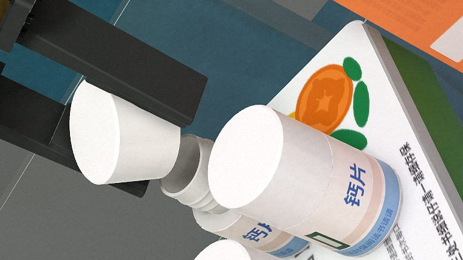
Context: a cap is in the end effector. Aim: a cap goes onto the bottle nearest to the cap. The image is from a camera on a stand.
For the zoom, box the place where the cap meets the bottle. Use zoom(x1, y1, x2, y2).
zoom(60, 20, 300, 260)
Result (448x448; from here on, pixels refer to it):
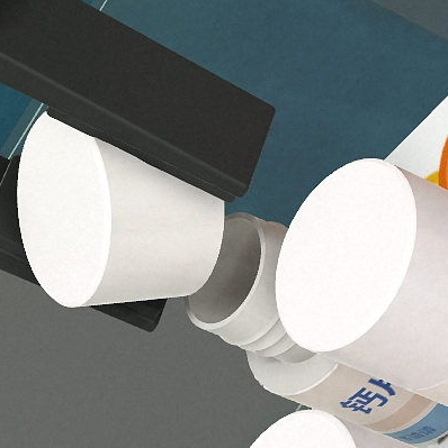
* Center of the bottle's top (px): [223, 270]
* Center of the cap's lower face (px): [176, 198]
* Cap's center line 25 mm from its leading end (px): [66, 206]
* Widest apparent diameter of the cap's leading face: 196 px
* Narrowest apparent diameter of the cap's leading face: 95 px
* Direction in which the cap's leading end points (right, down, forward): [0.85, -0.07, 0.53]
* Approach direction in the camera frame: [0.73, 0.33, 0.59]
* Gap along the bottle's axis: 18 mm
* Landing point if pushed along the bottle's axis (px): [243, 227]

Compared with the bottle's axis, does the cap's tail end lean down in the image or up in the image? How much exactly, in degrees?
Down, 24.4 deg

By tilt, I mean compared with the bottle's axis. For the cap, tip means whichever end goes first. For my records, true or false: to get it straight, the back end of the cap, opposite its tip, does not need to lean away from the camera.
True

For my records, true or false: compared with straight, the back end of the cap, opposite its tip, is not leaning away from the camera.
False

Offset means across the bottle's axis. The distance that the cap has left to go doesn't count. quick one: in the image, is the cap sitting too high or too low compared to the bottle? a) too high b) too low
a

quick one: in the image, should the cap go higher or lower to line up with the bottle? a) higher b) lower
b
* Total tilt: 24.4 deg
